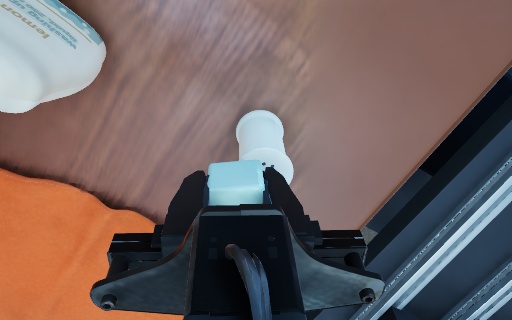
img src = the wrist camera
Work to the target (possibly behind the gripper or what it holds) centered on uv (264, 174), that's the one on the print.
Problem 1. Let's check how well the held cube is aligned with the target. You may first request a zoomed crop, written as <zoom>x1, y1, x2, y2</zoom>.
<zoom>110, 60, 320, 270</zoom>
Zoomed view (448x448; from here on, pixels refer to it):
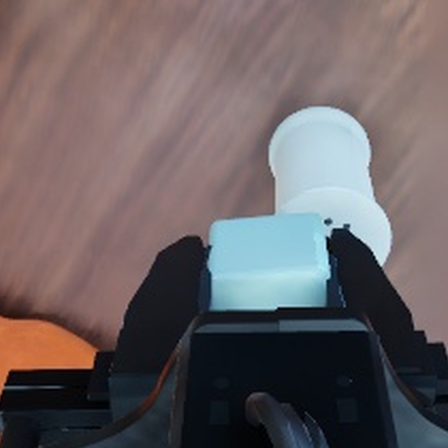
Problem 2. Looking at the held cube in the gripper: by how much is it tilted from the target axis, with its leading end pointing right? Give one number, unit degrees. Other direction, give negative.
-1
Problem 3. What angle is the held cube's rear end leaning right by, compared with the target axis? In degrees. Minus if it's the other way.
1
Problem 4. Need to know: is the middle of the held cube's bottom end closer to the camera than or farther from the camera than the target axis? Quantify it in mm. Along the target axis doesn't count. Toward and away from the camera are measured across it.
0.7 mm closer
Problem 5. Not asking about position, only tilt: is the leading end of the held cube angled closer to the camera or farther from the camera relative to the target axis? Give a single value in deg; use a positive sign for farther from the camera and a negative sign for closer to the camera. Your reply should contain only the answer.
1
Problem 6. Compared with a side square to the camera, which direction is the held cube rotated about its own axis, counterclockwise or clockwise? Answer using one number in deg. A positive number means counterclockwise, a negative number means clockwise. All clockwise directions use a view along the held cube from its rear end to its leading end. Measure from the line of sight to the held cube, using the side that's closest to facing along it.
4
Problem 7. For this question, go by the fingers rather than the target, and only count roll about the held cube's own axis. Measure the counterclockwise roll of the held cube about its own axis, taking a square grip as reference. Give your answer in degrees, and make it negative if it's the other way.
6
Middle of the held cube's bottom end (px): (270, 260)
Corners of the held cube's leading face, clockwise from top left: (209, 218), (321, 208), (327, 299), (223, 308)
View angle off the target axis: 32°
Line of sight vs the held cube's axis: 32°
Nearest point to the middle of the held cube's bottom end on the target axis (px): (331, 259)
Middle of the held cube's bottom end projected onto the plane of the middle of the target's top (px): (270, 244)
